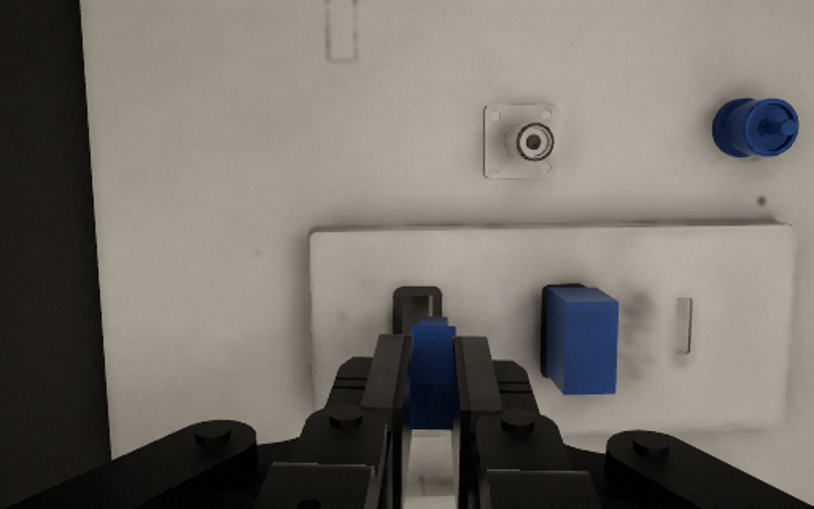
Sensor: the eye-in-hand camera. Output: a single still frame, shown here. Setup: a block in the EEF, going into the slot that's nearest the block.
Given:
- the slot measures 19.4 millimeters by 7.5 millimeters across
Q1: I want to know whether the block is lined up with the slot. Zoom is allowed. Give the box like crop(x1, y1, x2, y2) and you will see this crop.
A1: crop(360, 260, 530, 430)
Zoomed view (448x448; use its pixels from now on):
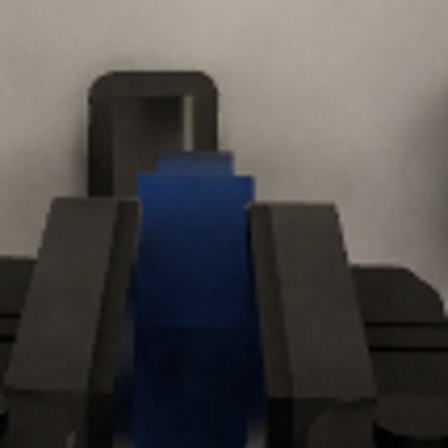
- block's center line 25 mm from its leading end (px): (191, 377)
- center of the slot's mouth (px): (153, 200)
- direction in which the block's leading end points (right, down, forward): [0.04, -0.25, 0.97]
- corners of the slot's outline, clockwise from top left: (111, 95), (195, 93), (195, 303), (113, 305)
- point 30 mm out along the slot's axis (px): (185, 301)

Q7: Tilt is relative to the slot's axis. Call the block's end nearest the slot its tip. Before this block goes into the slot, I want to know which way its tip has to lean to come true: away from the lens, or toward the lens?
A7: Away from the lens

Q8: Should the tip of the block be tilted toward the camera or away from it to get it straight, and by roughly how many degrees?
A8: Away from the camera, 4°

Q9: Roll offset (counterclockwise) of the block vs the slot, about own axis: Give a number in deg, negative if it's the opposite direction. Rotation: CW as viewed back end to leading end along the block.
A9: -1

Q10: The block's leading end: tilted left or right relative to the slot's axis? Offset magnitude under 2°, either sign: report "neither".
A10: right

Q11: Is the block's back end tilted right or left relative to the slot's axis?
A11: left
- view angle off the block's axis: 22°

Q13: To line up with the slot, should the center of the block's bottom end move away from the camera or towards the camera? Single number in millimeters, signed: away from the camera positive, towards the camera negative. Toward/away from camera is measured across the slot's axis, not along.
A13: -3
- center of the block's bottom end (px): (193, 249)
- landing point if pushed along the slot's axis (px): (183, 220)
